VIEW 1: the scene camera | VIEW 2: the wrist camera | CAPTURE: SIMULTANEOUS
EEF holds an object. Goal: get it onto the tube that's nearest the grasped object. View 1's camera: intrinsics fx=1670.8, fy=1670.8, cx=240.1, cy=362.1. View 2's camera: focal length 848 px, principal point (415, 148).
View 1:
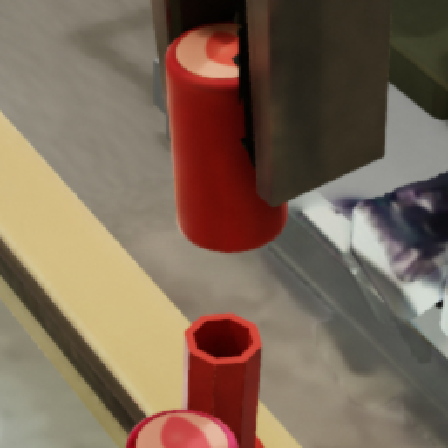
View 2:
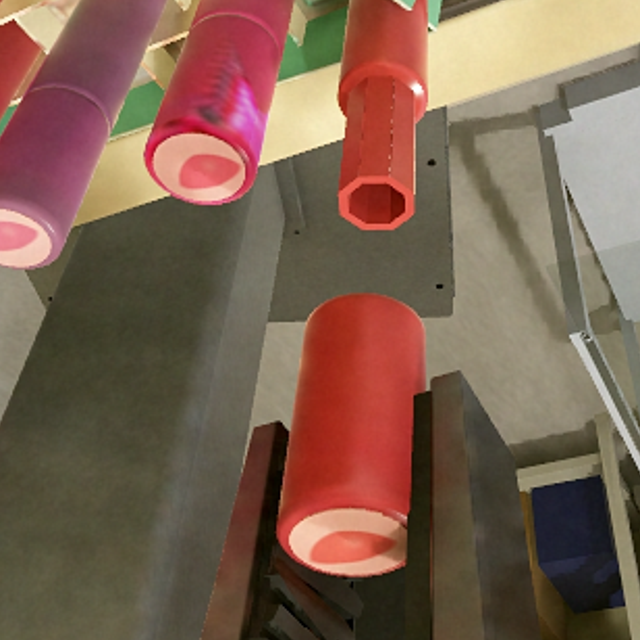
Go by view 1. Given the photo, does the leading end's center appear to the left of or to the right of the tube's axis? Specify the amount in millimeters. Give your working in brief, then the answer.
Leading end at (232, 219), tube at (223, 338)
Gap along the axis ≈ 25.0 mm
Pushed straight on, it lands at (226, 340)
Its miss has a component of 3.1 px to the right
Scale that way ≈ 6.13 px/mm
Offset = 3.1 / 6.13 = 0.5 mm
Answer: right, 0.5 mm
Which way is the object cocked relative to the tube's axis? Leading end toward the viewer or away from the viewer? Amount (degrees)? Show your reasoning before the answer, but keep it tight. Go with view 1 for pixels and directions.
If it were straight, the object would be seen about 52° from end-on
It's seen about 51° from end-on
Its tail end leans 52 - 51 = 1° toward the viewer, so its leading end points away from the viewer
Answer: away, 1°
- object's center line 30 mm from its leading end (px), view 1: (224, 51)
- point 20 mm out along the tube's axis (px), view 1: (227, 242)
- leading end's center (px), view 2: (365, 333)
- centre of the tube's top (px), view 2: (376, 204)
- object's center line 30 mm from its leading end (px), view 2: (351, 541)
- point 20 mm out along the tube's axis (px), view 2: (370, 302)
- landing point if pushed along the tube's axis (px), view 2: (373, 206)
